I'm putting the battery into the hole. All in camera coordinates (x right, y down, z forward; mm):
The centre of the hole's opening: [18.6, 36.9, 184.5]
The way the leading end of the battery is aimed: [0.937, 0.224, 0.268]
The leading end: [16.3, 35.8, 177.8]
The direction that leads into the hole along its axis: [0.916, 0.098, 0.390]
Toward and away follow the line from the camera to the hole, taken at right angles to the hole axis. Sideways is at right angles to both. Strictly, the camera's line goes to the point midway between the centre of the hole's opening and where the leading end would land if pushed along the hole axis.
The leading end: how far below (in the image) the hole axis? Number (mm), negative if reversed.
0
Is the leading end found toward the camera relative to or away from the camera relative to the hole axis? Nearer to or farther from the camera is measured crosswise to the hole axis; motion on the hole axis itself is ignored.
Toward
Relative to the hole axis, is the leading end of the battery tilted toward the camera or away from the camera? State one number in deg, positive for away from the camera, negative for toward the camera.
-6
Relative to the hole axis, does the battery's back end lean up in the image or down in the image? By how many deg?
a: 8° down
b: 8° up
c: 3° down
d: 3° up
b
